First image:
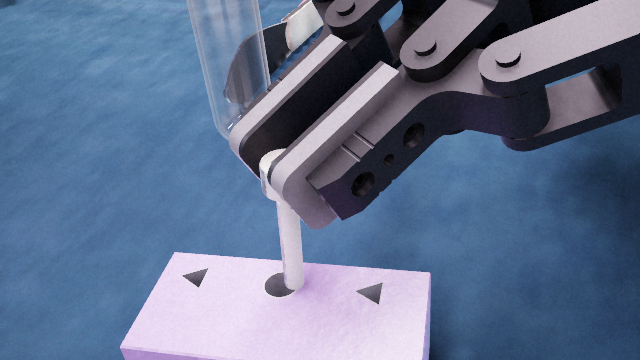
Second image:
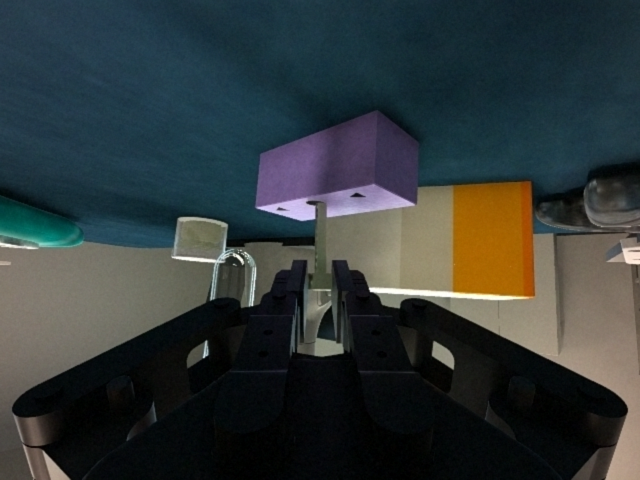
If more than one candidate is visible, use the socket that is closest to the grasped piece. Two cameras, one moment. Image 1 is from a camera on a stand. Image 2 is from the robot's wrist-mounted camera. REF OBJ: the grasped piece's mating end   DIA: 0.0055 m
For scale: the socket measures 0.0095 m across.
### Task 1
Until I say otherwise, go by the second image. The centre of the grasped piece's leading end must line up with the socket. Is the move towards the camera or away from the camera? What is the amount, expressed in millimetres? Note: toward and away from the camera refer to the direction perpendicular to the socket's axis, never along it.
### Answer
away, 2.9 mm
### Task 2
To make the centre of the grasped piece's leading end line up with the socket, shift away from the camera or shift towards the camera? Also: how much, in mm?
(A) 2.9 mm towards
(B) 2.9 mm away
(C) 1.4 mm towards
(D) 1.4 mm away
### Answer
B
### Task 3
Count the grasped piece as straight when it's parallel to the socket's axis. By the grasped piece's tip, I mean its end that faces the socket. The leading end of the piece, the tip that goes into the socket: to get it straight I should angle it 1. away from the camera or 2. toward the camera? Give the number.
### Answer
2
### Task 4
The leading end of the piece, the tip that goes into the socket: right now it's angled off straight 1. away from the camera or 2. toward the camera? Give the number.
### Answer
1
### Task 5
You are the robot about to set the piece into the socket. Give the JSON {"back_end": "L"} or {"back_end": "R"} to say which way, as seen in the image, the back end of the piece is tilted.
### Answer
{"back_end": "R"}
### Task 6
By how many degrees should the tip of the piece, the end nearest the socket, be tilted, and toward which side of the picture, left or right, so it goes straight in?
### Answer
3.1° to the right
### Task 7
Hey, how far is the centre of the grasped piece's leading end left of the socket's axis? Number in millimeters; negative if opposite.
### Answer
-2.8
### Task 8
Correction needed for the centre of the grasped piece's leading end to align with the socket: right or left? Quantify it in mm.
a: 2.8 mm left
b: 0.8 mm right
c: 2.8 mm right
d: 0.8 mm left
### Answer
a
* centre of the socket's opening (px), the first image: x=281, y=284
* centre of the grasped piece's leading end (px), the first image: x=294, y=283
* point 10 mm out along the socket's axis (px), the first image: x=276, y=258
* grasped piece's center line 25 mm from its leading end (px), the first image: x=288, y=215
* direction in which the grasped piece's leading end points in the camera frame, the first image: [0.04, 0.79, 0.61]
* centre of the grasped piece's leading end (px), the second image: x=321, y=203
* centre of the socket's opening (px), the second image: x=315, y=203
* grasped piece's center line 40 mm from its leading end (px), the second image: x=320, y=286
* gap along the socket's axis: 0.9 mm
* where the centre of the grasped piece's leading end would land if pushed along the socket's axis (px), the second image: x=321, y=202
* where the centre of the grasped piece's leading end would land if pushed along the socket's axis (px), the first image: x=294, y=285
